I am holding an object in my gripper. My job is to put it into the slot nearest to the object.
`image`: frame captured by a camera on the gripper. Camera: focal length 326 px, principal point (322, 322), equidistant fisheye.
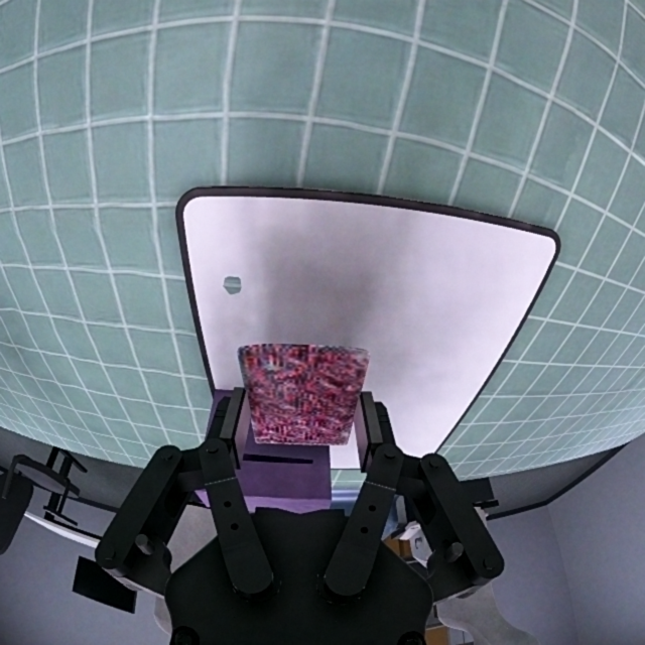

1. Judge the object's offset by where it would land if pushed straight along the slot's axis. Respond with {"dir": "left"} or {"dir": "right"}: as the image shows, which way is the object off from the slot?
{"dir": "right"}
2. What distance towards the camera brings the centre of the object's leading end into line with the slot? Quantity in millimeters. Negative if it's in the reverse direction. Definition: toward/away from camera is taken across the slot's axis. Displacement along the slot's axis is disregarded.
0.1
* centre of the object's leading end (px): (301, 444)
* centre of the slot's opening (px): (267, 458)
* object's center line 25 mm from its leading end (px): (301, 423)
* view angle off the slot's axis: 25 deg
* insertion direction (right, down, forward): [-0.07, 0.76, 0.65]
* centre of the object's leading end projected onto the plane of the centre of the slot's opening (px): (300, 457)
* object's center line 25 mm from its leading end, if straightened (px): (302, 423)
